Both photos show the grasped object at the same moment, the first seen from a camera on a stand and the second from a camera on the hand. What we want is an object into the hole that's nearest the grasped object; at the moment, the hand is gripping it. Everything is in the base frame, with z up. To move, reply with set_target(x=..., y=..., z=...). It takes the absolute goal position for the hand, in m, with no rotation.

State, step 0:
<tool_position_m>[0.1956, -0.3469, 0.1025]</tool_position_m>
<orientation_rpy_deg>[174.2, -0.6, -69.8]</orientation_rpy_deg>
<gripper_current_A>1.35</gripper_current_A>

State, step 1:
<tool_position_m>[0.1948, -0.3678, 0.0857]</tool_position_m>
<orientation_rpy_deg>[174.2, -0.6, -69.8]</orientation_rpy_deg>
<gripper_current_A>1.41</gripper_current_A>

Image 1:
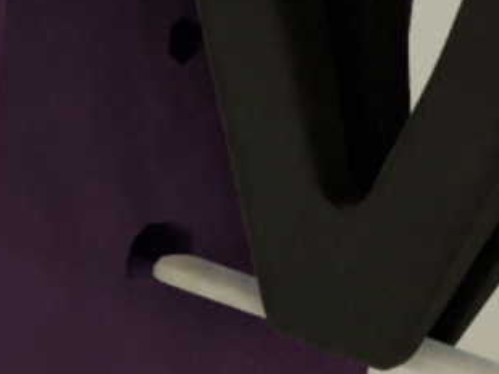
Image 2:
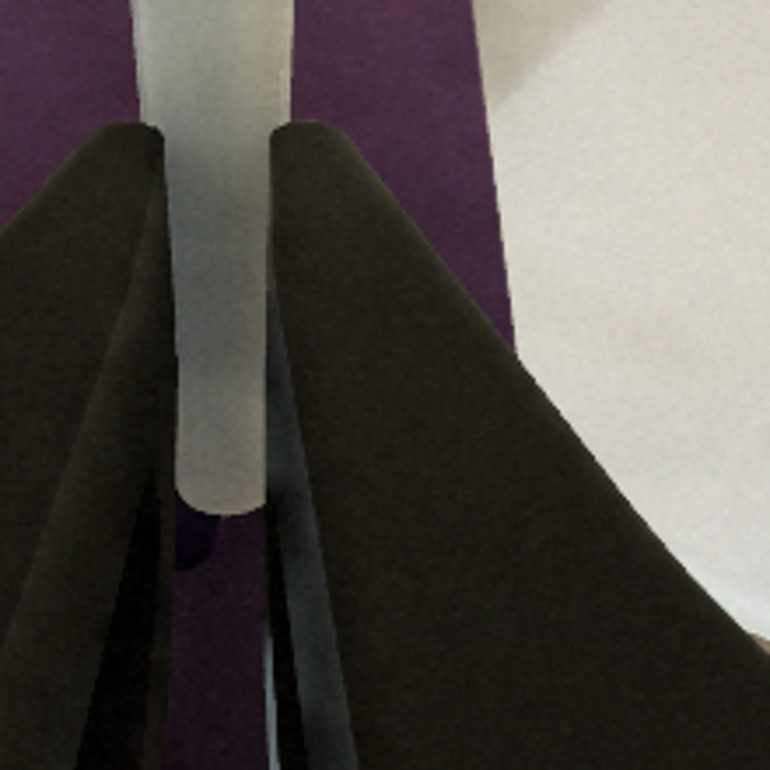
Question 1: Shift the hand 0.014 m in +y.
set_target(x=0.1948, y=-0.3538, z=0.0857)

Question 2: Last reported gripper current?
1.41 A

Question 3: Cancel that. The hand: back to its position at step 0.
set_target(x=0.1956, y=-0.3469, z=0.1025)
